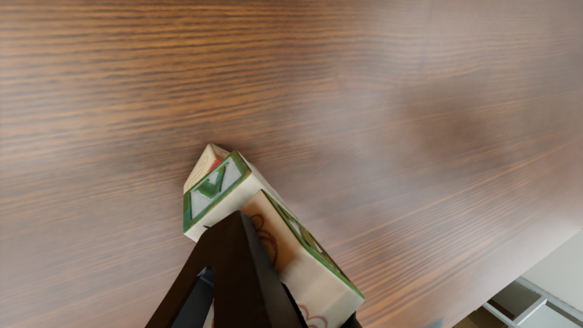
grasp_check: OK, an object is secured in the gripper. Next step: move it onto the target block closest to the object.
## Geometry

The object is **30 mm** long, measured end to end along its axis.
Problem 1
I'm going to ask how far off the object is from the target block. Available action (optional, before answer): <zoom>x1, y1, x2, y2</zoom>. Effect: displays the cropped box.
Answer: <zoom>150, 110, 360, 320</zoom>
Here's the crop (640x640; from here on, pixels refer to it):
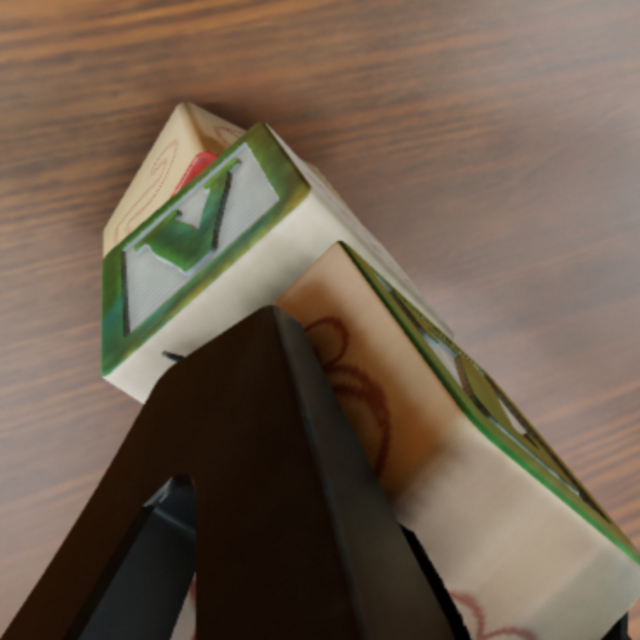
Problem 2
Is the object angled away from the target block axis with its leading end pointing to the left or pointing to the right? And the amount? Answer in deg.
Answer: left, 1 degree
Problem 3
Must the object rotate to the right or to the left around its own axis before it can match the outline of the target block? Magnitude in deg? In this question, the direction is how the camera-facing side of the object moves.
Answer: right, 2 degrees
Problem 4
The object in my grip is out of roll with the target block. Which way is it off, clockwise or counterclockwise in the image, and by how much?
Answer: Counterclockwise, by 2°.
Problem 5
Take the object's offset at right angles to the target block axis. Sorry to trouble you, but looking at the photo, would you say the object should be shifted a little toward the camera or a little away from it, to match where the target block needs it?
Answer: toward
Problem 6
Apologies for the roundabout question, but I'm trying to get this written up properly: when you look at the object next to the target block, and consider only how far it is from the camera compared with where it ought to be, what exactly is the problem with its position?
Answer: It's too far from the camera
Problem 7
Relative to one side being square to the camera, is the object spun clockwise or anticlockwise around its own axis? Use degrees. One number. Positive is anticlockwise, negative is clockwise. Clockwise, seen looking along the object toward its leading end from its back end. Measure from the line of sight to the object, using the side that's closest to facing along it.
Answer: 22
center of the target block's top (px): (300, 360)
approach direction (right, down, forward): [-0.40, -0.32, 0.86]
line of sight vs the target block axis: 37 degrees
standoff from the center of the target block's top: 6.6 mm
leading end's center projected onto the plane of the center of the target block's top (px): (309, 374)
